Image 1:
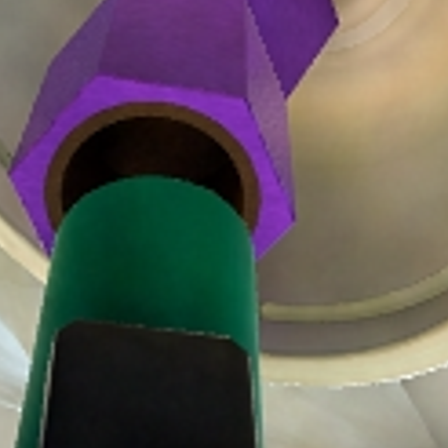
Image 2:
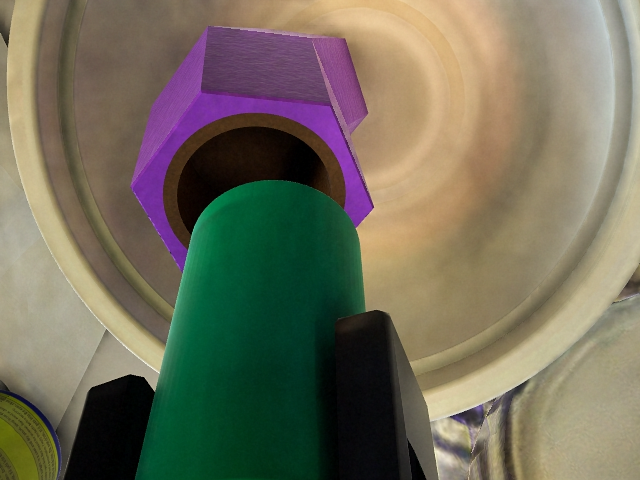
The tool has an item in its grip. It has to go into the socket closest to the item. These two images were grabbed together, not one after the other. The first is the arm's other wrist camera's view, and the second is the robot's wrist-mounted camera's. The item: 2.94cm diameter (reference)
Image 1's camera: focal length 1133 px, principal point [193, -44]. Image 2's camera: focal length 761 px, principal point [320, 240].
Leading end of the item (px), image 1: [153, 256]
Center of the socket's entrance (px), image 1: [152, 199]
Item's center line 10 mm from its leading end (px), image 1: [150, 304]
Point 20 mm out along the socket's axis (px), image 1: [142, 271]
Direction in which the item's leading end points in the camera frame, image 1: [0.01, -0.43, 0.90]
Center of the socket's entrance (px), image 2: [255, 198]
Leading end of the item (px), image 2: [275, 251]
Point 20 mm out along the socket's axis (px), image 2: [258, 251]
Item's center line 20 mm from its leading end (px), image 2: [270, 328]
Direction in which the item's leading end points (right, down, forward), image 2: [-0.01, -0.57, 0.82]
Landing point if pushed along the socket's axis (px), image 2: [271, 199]
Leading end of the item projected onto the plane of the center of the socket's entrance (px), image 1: [162, 185]
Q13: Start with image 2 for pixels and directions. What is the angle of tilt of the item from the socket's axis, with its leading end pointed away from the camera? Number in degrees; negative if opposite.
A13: -5
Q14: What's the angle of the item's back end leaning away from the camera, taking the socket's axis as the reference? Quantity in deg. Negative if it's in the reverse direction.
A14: 5
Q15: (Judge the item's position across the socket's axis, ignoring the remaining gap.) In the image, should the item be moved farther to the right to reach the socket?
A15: No
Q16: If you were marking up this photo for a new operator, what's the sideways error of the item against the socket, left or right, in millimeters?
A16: Right, 3.1 mm
